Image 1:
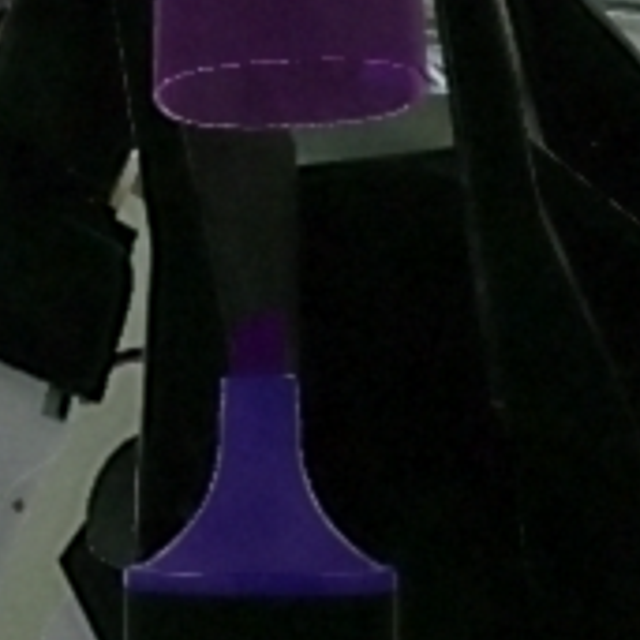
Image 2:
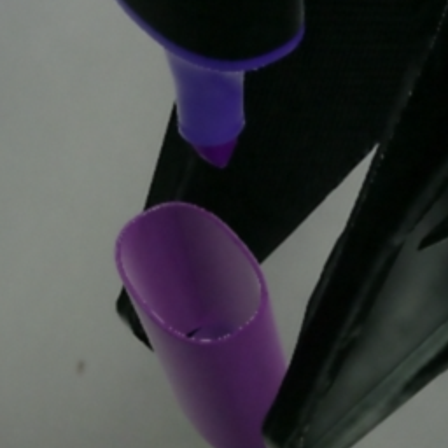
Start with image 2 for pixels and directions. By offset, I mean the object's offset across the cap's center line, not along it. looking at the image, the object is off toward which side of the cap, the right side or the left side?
the right side
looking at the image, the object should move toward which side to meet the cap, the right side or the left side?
the left side
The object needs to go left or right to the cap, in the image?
Left
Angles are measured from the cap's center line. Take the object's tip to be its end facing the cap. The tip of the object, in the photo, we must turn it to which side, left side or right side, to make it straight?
right
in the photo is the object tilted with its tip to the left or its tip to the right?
left
